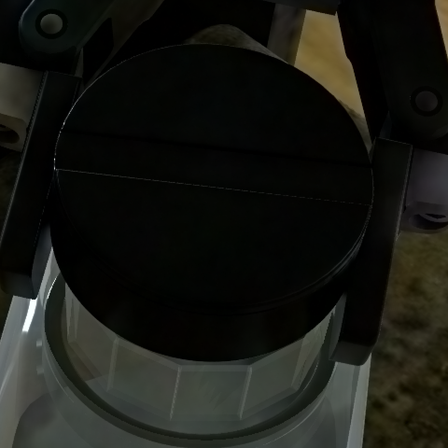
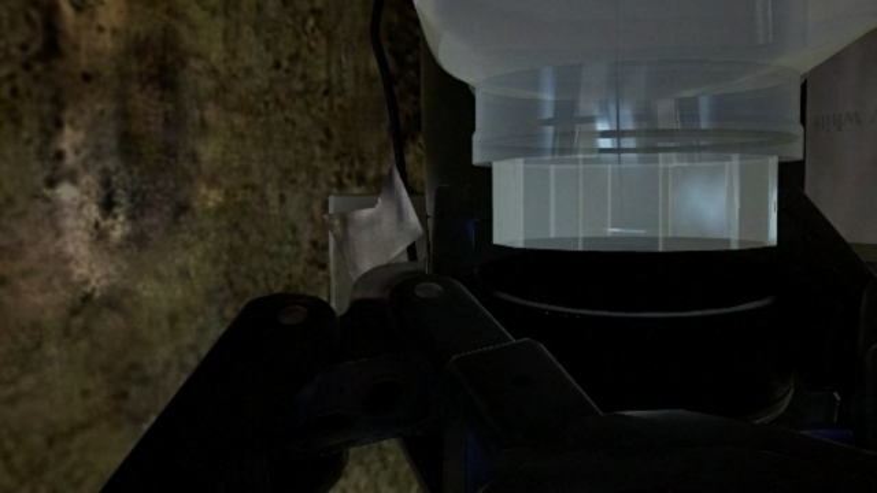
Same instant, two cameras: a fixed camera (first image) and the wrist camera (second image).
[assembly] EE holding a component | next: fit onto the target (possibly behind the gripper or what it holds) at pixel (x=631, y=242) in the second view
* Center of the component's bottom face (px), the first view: (203, 228)
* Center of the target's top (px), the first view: (203, 265)
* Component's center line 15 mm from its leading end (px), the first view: (213, 180)
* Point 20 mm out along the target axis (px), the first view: (217, 191)
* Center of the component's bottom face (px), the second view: (628, 274)
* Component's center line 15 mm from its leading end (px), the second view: (626, 356)
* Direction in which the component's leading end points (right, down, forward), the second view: [-0.02, -0.98, -0.19]
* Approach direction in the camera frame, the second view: [-0.01, -1.00, -0.06]
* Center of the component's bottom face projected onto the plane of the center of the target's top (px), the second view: (628, 243)
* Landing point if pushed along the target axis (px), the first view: (200, 248)

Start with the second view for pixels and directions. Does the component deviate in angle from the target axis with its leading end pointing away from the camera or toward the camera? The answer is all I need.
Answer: Toward

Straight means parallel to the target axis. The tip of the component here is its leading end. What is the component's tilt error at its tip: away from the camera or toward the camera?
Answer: The tip is off by 8° toward the camera.

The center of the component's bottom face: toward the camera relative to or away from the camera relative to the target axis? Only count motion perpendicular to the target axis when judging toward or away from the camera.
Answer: Toward

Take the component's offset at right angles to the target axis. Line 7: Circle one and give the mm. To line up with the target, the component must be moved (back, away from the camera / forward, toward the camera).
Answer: Back, away from the camera, 4.1 mm
